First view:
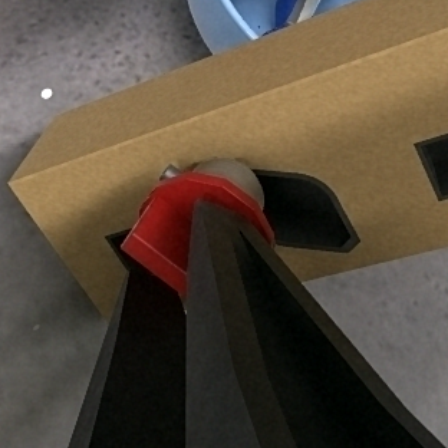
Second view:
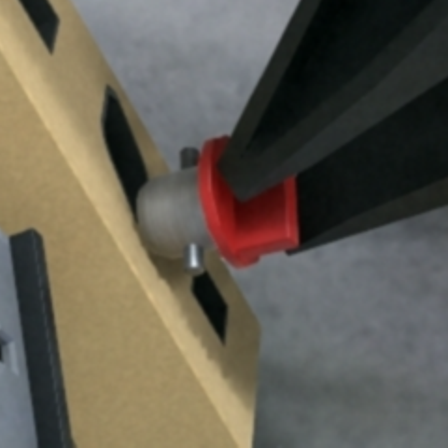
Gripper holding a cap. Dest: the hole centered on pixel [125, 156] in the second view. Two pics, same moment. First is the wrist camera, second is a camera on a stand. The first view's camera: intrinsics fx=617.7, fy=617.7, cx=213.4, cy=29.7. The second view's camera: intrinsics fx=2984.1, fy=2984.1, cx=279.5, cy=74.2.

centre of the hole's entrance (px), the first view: (291, 211)
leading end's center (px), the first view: (229, 186)
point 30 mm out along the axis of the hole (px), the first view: (285, 326)
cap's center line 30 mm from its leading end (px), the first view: (181, 281)
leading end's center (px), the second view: (150, 220)
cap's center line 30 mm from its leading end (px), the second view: (289, 188)
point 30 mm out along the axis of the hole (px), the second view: (259, 101)
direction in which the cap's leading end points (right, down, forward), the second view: [-0.92, 0.22, 0.33]
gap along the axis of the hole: 1.9 mm
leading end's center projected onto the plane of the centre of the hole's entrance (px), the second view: (142, 223)
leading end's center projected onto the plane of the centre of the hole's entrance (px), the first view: (230, 180)
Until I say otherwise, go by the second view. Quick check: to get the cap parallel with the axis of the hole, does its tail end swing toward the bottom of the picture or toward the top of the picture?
up
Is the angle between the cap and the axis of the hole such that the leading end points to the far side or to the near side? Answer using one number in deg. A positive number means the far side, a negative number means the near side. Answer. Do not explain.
5
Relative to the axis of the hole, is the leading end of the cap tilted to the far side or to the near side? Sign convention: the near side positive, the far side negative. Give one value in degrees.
-5
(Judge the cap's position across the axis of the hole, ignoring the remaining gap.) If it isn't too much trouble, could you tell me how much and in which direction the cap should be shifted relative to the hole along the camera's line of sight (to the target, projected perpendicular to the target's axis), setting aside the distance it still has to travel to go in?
6.6 mm away from the camera
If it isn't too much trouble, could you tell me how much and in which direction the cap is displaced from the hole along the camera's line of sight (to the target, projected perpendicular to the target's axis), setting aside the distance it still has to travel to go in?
6.6 mm toward the camera
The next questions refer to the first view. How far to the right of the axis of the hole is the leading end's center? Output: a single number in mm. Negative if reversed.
-14.1
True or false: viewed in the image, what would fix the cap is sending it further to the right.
True
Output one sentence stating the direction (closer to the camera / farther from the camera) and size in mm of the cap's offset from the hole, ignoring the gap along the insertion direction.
The cap is 5.6 mm closer to the camera.
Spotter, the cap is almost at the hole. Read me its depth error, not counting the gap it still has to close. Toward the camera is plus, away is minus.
+5.6 mm
